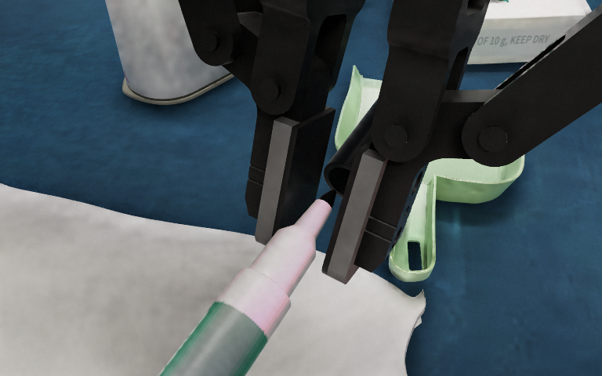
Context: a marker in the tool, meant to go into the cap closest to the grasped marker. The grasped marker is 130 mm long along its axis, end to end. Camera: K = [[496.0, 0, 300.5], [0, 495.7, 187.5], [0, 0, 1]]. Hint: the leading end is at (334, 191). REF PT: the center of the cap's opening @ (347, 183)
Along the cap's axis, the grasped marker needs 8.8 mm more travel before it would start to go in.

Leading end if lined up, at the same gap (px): (332, 204)

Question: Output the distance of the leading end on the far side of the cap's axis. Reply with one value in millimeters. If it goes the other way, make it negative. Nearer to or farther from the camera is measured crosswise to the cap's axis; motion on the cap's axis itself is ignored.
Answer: -6

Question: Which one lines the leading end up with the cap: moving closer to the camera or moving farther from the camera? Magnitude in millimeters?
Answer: Farther, 6 mm
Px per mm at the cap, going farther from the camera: 2.0
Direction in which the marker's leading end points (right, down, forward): [0.51, -0.67, 0.54]
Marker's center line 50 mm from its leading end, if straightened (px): (226, 349)
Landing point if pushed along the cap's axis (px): (348, 169)
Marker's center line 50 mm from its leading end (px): (223, 345)
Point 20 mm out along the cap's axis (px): (313, 234)

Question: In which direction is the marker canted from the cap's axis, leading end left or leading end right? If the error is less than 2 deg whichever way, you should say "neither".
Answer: neither
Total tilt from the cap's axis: 1 deg
